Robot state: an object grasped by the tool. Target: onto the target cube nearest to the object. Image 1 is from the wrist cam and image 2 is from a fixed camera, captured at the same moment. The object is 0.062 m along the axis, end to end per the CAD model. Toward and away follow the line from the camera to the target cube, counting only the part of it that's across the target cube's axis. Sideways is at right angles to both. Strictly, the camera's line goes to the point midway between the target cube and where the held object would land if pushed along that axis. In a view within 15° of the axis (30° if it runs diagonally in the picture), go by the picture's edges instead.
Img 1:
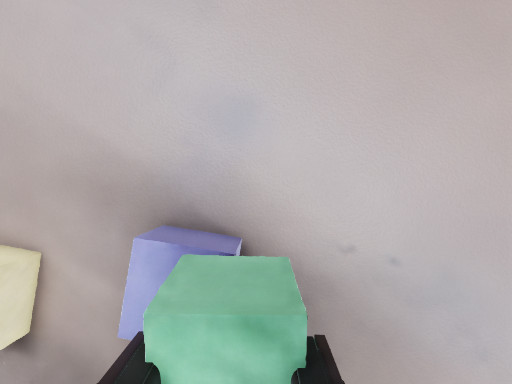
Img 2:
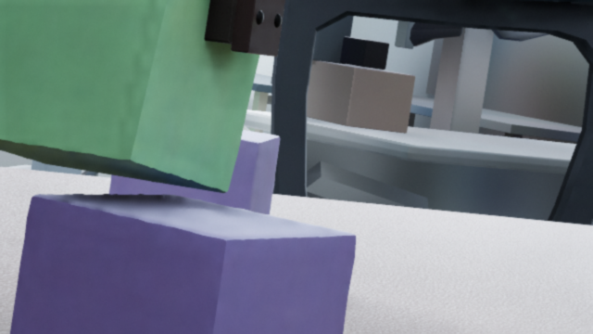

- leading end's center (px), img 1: x=235, y=305
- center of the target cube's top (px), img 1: x=175, y=296
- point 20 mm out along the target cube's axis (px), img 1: x=165, y=309
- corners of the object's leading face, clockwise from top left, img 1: x=181, y=253, x=289, y=255, x=286, y=354, x=184, y=353
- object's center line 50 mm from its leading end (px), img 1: x=228, y=367
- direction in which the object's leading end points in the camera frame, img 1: [0.00, -0.18, 0.98]
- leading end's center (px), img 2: x=84, y=163
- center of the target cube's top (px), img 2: x=197, y=213
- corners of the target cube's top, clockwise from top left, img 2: x=28, y=192, x=172, y=193, x=359, y=233, x=226, y=236
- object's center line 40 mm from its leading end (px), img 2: x=114, y=12
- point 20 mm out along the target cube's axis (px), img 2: x=208, y=134
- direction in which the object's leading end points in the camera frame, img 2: [-0.19, 0.98, -0.08]
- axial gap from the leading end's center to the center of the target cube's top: 7 mm
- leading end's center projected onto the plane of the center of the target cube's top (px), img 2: x=80, y=189
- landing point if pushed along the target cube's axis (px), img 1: x=236, y=301

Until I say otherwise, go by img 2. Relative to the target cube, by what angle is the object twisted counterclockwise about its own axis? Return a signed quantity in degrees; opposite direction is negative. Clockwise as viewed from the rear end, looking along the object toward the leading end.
9

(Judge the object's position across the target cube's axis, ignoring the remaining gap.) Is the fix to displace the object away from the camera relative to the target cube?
No

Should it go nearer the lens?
Yes

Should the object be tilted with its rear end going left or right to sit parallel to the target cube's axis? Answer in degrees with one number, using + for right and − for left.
-3

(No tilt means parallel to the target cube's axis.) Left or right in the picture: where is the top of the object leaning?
Right

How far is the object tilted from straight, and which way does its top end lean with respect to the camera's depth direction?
8 degrees, top end away from the camera

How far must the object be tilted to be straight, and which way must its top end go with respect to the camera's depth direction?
8 degrees, top end toward the camera

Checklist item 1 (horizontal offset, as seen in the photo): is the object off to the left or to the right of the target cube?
Left

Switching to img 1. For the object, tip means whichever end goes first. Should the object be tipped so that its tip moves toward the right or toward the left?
Its tip should move toward the right.

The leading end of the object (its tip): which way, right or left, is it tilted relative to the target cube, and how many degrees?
Left, 5°
